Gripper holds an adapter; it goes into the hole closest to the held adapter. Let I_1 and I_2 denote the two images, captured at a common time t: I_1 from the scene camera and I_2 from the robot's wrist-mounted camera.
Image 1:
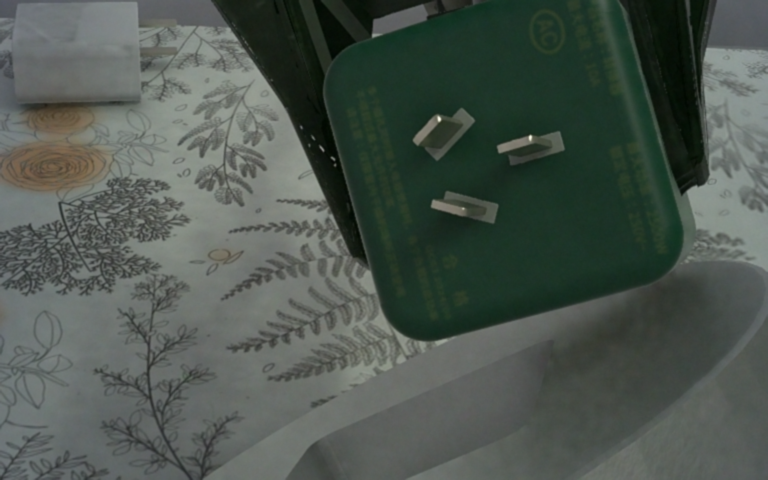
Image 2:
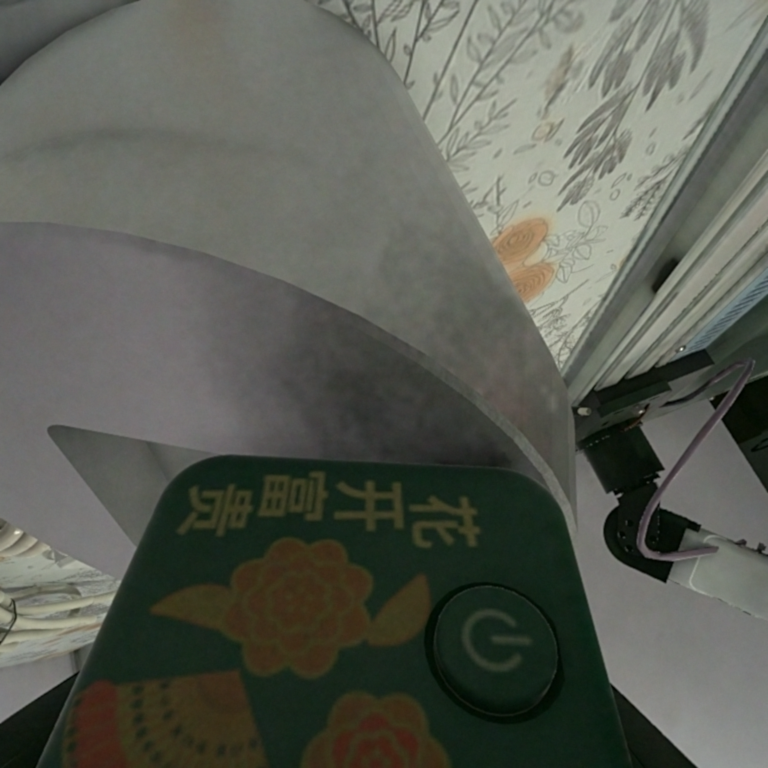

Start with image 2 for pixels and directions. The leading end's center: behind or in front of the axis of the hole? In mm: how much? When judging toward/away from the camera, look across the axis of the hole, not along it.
in front, 25 mm

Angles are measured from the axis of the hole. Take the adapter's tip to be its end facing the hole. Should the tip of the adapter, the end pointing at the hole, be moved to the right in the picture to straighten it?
Yes

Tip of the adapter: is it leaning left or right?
Left.

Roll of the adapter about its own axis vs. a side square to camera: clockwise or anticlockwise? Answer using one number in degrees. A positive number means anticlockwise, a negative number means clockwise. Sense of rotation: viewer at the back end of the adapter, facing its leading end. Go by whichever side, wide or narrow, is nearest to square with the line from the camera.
2

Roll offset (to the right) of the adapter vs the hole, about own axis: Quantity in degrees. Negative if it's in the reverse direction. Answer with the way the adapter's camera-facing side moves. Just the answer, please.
0

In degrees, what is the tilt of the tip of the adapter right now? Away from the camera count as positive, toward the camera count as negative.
+12°

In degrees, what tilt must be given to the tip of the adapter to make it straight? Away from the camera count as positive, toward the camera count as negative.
-12°

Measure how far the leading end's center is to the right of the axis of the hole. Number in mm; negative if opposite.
30

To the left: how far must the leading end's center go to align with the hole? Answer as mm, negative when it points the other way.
30
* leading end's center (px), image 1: (558, 304)
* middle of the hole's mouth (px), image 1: (406, 435)
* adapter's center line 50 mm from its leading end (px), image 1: (491, 62)
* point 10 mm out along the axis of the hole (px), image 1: (383, 389)
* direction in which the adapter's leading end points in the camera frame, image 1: [0.26, 0.96, -0.04]
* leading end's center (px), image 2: (364, 557)
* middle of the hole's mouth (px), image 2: (219, 523)
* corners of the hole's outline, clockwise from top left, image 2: (36, 420), (342, 476), (353, 598), (140, 552)
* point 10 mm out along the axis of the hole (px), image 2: (200, 565)
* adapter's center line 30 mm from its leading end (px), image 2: (350, 747)
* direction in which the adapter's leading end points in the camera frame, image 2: [0.04, -0.63, 0.78]
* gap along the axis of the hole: 8 mm
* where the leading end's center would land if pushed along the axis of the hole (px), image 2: (374, 517)
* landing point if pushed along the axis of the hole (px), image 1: (576, 341)
